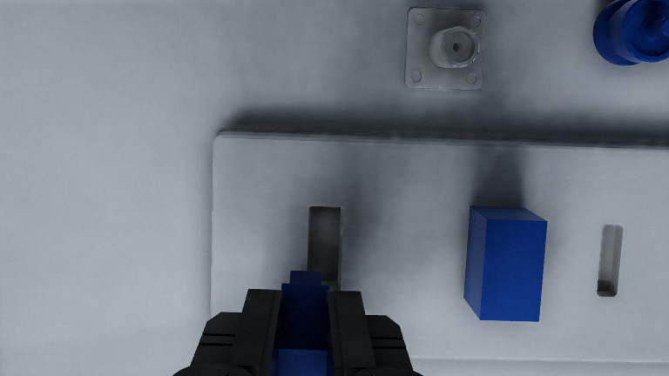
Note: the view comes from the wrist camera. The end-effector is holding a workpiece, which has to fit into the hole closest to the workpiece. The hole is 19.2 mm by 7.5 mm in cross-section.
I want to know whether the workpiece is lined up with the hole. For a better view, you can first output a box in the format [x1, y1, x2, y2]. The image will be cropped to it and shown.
[110, 86, 400, 376]
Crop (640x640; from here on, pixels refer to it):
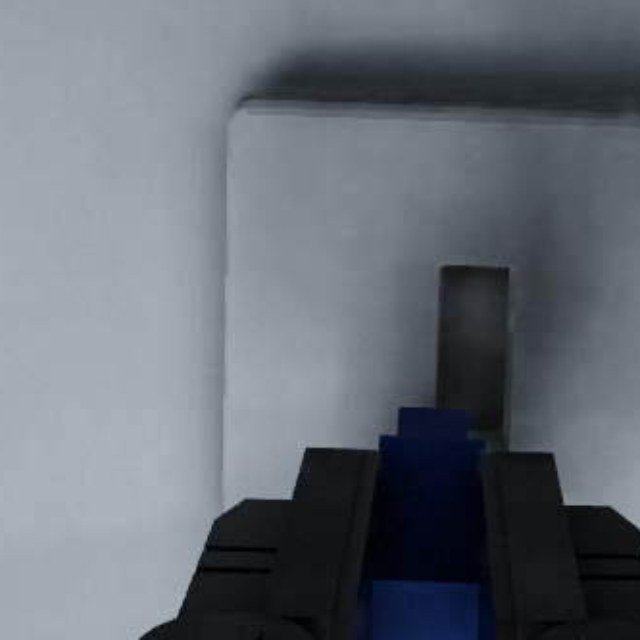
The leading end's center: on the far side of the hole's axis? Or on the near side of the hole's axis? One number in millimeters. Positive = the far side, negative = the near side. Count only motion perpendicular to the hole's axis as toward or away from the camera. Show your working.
Leading end at [429, 492], hole at [473, 362]
Gap along the axis ≈ 2.7 mm
Pushed straight in, it lands at [428, 484]
Its miss has a component of 118.0 px to the far side
Scale that way ≈ 9.67 px/mm
Offset = 118.0 / 9.67 = 12.2 mm
Final answer: 12.2
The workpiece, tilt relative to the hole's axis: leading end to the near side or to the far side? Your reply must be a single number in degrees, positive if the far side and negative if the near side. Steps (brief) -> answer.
Leading end at [429, 492]
20 mm back along its center line: [425, 597]
If it were straight, that would be at [430, 561]
The difference has a component of 36.7 px to the far side
At about 10.87 px/mm, that's 36.7 / 10.87 = 3.4 mm
Its back end leans asin(3.4 / 20) = 10° that way, so its leading end points to the near side
Final answer: -10
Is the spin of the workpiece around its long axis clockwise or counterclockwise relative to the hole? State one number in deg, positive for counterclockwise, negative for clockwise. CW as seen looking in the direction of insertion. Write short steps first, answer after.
Across its leading end, its midline runs from [395, 491] to [462, 494]
Matched to the hole, that would run from [395, 492] to [462, 493]
So it's rolled about 2° clockwise
Final answer: -2
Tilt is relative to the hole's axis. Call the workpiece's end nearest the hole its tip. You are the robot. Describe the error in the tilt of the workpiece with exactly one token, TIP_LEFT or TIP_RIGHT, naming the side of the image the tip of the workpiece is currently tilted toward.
TIP_RIGHT
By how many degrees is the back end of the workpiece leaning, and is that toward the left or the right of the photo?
2°, toward the left.
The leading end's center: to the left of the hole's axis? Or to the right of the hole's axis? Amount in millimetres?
left, 5.5 mm
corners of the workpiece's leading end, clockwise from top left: [398, 406], [467, 409], [458, 576], [391, 573]
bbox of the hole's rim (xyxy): [435, 267, 512, 456]
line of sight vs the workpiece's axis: 27°
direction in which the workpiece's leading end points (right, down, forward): [-0.02, -0.31, 0.95]
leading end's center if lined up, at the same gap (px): [474, 369]
